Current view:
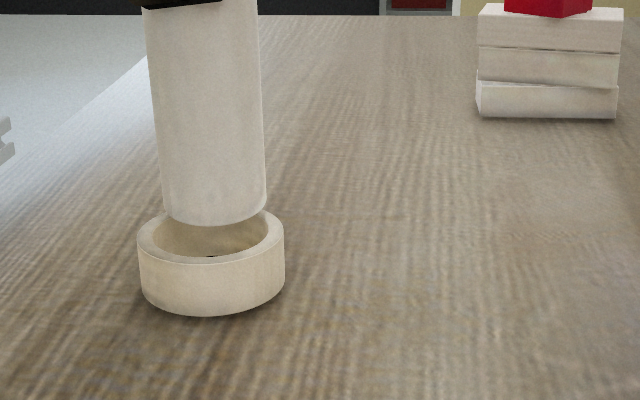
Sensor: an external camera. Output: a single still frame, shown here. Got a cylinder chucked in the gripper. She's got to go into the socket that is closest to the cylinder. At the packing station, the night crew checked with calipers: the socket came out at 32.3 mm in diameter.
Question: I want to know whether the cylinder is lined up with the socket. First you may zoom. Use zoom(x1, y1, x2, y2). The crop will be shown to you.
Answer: zoom(50, 10, 400, 360)
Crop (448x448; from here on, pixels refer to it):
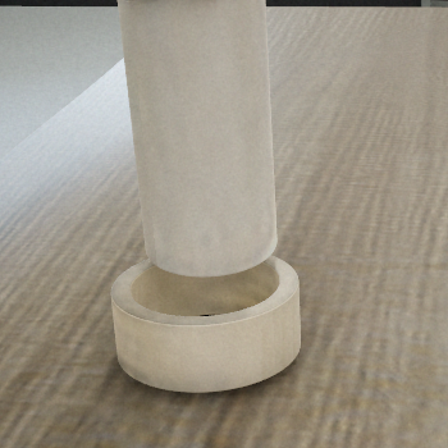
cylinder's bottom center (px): (211, 245)
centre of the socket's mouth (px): (205, 282)
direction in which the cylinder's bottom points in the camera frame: [0.01, 0.88, 0.47]
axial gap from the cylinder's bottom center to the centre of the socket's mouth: 5 mm
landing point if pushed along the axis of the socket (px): (213, 266)
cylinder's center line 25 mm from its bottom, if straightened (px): (204, 139)
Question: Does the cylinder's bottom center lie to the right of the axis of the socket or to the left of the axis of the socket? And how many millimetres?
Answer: 2 mm right
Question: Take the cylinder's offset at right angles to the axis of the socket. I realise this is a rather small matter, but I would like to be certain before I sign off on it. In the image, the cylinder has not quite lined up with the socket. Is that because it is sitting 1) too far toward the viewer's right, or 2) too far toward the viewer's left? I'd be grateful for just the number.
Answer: 1
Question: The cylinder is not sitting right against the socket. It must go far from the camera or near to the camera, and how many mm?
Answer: Near to the camera, by 9 mm.
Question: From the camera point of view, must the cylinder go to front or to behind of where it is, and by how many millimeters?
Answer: To front, 9 mm
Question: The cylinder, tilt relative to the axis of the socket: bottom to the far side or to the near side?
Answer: far side
